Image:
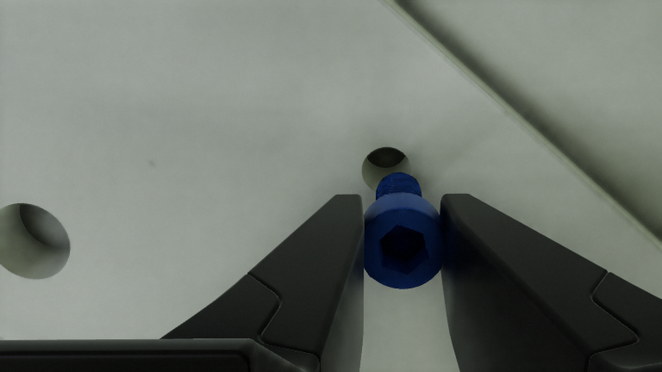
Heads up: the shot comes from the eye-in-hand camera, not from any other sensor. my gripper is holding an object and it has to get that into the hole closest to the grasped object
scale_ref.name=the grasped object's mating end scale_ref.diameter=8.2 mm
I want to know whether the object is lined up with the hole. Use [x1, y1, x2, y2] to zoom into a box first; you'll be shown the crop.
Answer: [310, 90, 510, 290]
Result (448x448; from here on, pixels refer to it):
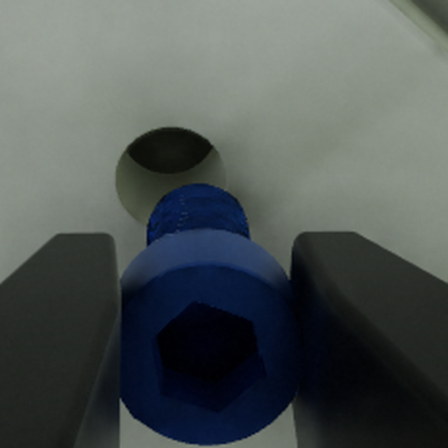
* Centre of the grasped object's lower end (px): [197, 229]
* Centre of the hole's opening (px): [170, 179]
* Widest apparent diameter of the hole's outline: 108 px
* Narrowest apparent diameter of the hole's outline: 101 px
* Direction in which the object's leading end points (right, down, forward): [0.07, -0.29, 0.96]
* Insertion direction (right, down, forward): [0.06, -0.36, 0.93]
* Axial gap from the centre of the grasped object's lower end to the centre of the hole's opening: 2.8 mm
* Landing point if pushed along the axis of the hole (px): [196, 217]
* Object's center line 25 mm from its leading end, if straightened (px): [208, 367]
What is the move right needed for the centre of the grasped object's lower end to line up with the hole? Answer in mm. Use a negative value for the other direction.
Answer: -2.0
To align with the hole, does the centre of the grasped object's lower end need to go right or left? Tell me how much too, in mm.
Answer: Left, 2.0 mm
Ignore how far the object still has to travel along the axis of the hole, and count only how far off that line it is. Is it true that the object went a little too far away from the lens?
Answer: Yes
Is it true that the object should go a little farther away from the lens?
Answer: No
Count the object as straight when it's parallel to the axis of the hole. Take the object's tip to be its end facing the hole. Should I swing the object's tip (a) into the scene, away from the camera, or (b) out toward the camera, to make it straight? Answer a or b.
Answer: b
